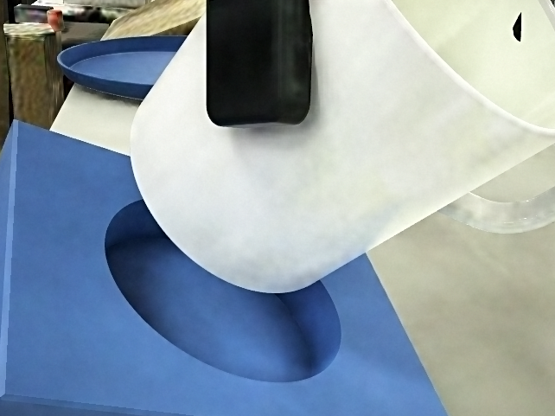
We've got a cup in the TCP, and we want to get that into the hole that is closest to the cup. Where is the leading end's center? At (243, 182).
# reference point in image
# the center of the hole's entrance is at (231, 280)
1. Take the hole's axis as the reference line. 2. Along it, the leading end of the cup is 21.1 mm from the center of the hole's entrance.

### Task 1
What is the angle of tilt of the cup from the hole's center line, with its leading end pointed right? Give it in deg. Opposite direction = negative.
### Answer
-12

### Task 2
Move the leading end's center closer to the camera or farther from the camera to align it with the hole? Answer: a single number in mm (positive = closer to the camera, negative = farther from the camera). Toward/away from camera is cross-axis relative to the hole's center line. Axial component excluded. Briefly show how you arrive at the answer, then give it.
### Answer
Leading end at (243, 182), hole at (231, 280)
Gap along the axis ≈ 21.1 mm
Pushed straight in, it lands at (208, 240)
Its miss has a component of 22.7 px farther from the camera
Scale that way ≈ 1.96 px/mm
Offset = 22.7 / 1.96 = 11.6 mm
So: 11.6

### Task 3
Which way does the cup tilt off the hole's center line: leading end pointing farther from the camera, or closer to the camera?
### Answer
farther
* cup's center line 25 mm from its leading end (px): (299, 131)
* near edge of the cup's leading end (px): (183, 256)
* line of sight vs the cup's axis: 48 degrees
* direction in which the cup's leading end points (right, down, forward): [-0.62, 0.44, 0.65]
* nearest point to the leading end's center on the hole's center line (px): (269, 222)
